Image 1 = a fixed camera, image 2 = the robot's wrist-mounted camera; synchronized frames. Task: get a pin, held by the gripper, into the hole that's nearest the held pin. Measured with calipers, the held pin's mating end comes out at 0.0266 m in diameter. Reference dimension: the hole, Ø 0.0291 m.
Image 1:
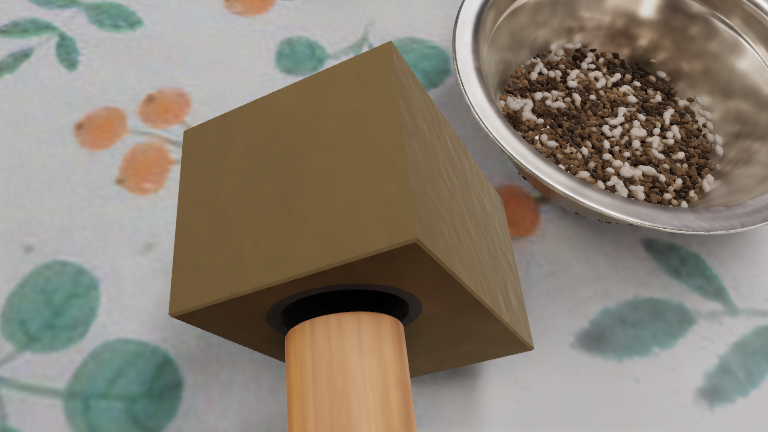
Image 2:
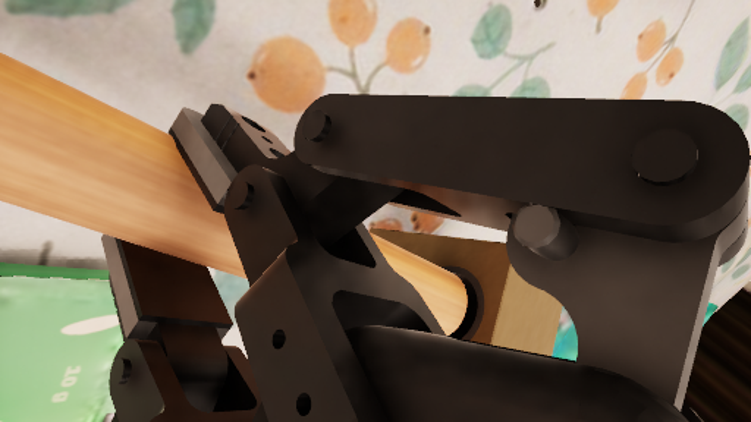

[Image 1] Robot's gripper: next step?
Tilt the pin's rear end 2° towards the camera, pivoting on its leading end. Then slide it straight in.
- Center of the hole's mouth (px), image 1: (345, 315)
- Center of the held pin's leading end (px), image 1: (344, 330)
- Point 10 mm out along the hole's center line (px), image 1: (347, 359)
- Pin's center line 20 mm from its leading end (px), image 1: (352, 423)
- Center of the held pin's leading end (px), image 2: (440, 304)
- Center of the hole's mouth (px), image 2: (445, 307)
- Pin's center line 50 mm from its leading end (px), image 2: (347, 267)
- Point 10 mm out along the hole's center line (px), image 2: (430, 301)
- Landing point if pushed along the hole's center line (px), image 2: (445, 306)
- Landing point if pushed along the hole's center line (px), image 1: (343, 316)
